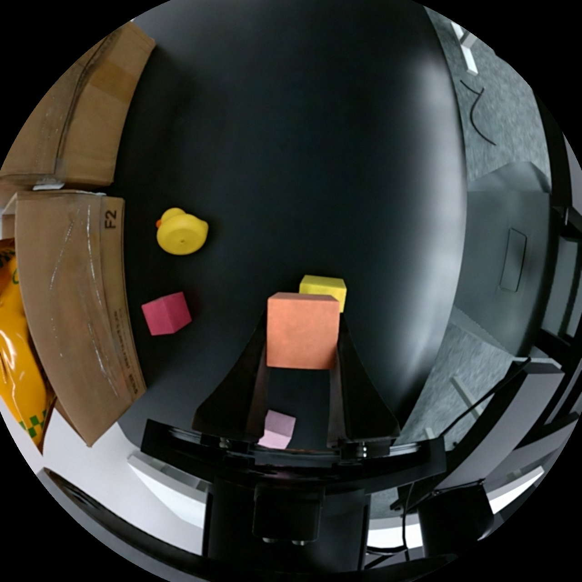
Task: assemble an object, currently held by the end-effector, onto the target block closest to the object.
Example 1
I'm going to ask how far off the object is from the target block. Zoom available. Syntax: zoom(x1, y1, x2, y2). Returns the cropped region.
zoom(240, 250, 380, 390)
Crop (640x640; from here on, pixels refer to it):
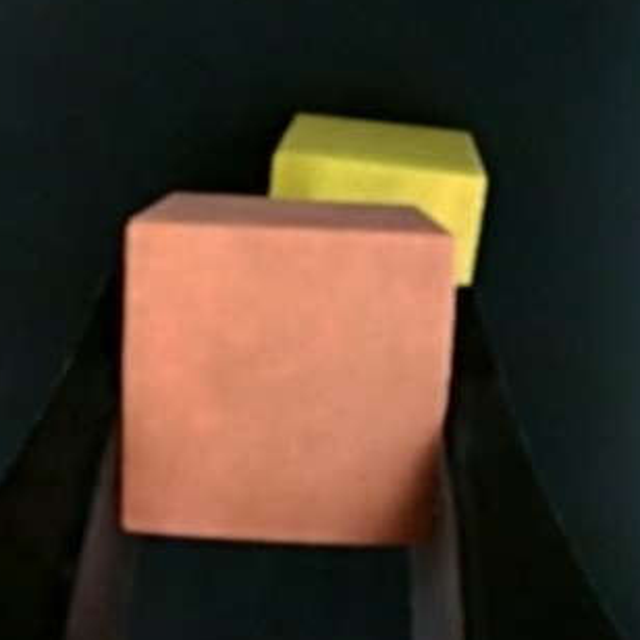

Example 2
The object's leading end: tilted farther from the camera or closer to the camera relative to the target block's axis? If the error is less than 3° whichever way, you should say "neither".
farther

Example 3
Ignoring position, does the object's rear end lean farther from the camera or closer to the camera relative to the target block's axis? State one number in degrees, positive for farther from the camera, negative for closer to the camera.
-11

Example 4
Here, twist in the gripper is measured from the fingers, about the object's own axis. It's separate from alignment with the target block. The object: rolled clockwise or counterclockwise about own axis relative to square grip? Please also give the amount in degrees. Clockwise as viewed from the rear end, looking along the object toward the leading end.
0°

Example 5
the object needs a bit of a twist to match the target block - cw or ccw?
cw

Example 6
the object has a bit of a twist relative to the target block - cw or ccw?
ccw

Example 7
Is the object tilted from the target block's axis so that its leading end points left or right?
left

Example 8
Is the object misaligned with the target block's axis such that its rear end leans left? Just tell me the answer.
no

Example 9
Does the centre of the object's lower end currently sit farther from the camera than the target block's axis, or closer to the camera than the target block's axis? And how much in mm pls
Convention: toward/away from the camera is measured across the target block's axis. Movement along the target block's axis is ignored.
1.8 mm farther

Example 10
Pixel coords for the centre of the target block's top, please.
(366, 264)

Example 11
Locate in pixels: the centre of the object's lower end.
(288, 323)

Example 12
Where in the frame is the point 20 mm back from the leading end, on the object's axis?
(287, 358)

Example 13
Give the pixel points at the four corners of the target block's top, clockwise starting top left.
(271, 149), (487, 176), (454, 372), (251, 345)

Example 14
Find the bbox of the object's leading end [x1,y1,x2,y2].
[162, 192, 419, 446]

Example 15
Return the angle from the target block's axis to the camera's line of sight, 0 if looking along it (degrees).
19

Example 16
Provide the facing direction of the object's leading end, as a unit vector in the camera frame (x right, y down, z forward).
[0.06, -0.08, 1.00]

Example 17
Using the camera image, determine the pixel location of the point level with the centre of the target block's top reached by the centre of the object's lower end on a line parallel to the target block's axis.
(306, 262)

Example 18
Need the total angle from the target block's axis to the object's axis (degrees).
12
